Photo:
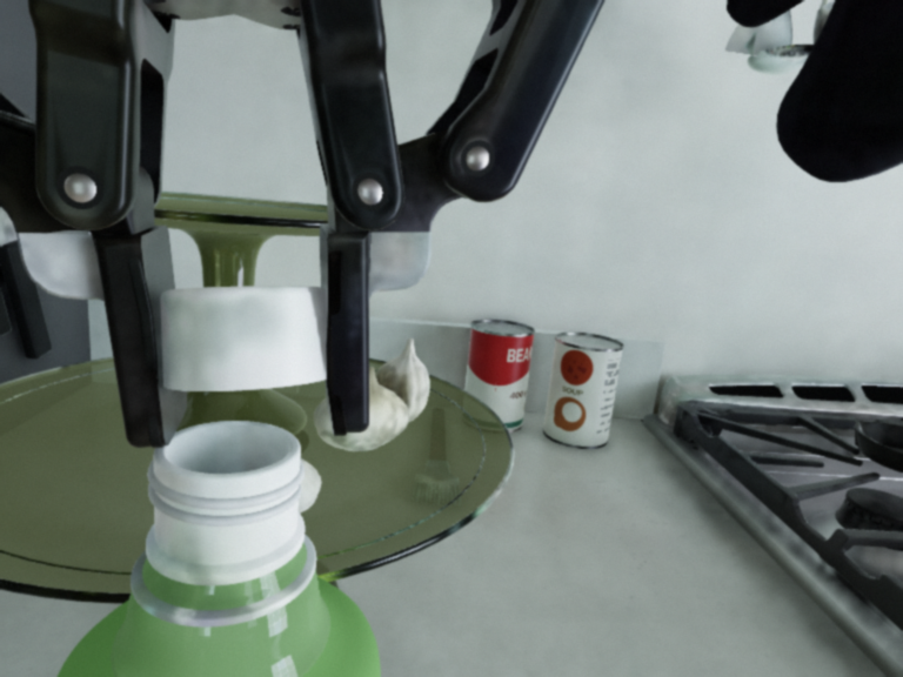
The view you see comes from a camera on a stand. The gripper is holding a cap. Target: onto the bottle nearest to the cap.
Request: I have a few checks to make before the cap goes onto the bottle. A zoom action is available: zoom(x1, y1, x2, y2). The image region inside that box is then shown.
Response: zoom(60, 200, 400, 540)
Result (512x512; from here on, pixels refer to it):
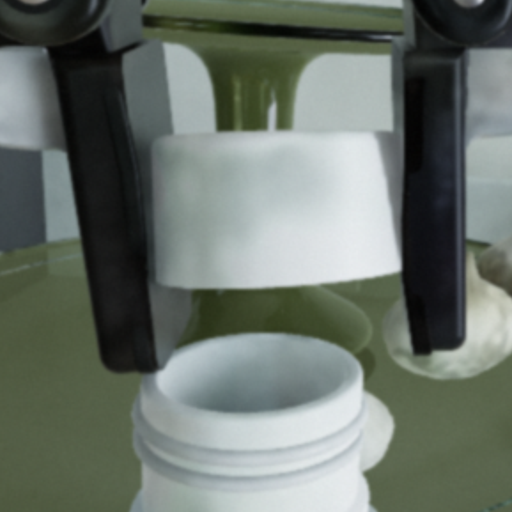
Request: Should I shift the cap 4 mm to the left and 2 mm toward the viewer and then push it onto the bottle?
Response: Not yet. Tilt the cap's back end 3° to the right and 12° toward the viewer, pivoting on its bottom. Then make that move, and slide it straight on.
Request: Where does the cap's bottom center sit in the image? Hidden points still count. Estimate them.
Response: (289, 271)
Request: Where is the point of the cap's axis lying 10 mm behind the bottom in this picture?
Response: (285, 191)
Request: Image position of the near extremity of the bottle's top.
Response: (253, 418)
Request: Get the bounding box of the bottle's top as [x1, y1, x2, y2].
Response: [141, 331, 363, 418]
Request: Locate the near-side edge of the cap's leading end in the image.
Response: (290, 286)
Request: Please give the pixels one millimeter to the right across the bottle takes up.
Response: 8.6
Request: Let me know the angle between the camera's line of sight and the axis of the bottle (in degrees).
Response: 66
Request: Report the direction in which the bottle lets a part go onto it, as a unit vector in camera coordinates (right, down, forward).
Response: [-0.09, 0.97, 0.24]
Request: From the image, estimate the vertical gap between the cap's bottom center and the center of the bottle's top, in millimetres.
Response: 12
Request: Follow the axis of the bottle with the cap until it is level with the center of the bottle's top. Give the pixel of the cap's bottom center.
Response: (288, 362)
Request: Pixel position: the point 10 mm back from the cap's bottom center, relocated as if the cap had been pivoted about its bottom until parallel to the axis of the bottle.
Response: (290, 193)
